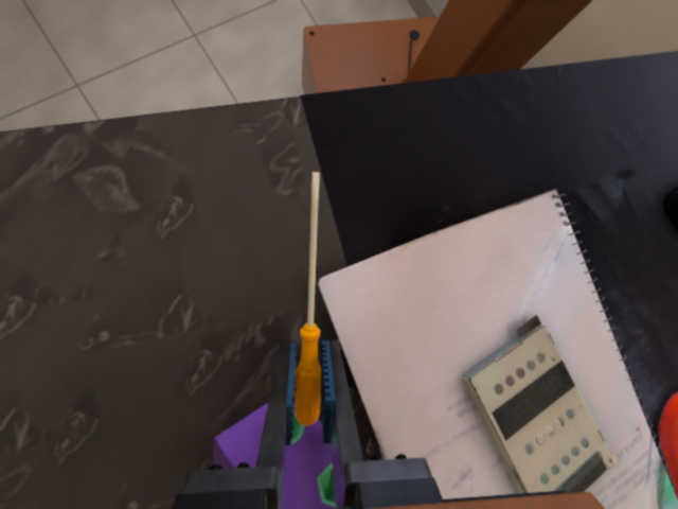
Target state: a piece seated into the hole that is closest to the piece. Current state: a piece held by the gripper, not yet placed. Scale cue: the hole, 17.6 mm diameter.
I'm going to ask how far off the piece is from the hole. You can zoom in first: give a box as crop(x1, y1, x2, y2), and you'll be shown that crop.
crop(240, 330, 410, 500)
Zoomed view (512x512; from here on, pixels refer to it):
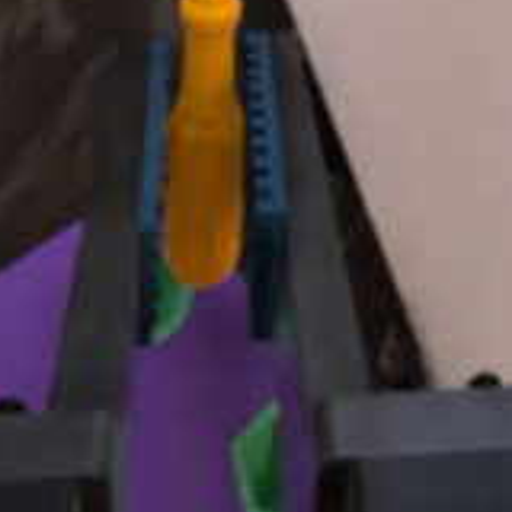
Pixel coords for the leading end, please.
[201, 270]
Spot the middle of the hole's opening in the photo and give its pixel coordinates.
[136, 292]
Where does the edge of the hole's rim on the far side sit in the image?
[142, 252]
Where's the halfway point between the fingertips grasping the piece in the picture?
[207, 87]
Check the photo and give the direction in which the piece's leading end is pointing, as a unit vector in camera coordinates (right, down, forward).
[-0.06, 0.96, 0.27]
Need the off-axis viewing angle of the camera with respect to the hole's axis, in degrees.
37°
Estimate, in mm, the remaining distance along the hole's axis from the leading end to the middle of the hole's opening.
11.5 mm
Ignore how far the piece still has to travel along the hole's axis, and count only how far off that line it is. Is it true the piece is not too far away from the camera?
Yes
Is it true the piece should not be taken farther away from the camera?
No
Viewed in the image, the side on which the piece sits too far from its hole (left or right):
Right
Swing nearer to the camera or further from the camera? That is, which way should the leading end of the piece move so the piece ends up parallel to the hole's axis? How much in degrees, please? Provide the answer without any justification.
further, 6°
